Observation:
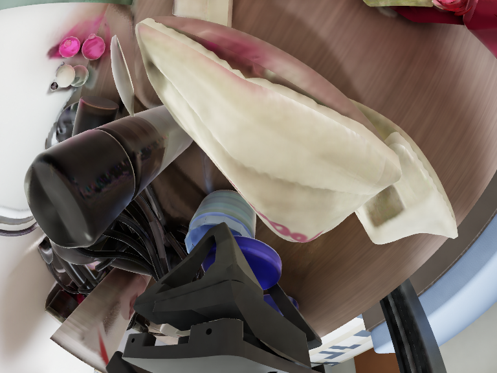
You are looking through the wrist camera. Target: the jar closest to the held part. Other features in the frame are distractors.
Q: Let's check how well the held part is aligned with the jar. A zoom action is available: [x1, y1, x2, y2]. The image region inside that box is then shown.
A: [150, 150, 350, 350]
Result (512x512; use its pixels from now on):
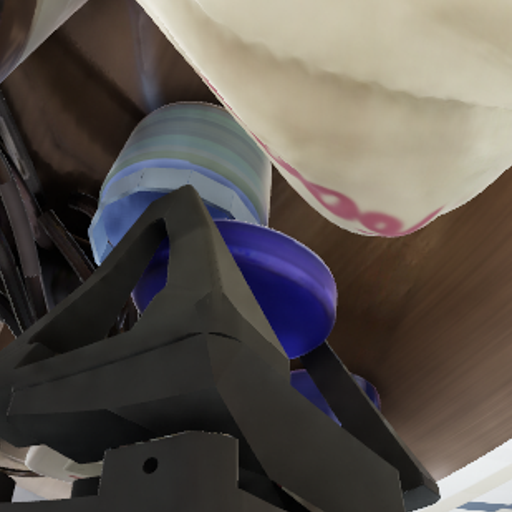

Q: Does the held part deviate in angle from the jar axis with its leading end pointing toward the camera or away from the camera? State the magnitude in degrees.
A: Toward, 7 degrees

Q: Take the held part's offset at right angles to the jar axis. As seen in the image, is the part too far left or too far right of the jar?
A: Too far right

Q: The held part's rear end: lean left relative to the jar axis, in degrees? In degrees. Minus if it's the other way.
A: +1
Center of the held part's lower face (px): (237, 282)
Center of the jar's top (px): (170, 255)
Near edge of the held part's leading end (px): (257, 219)
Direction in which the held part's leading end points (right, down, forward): [0.14, -0.55, 0.82]
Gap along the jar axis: 6.7 mm
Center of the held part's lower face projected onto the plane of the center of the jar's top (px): (240, 266)
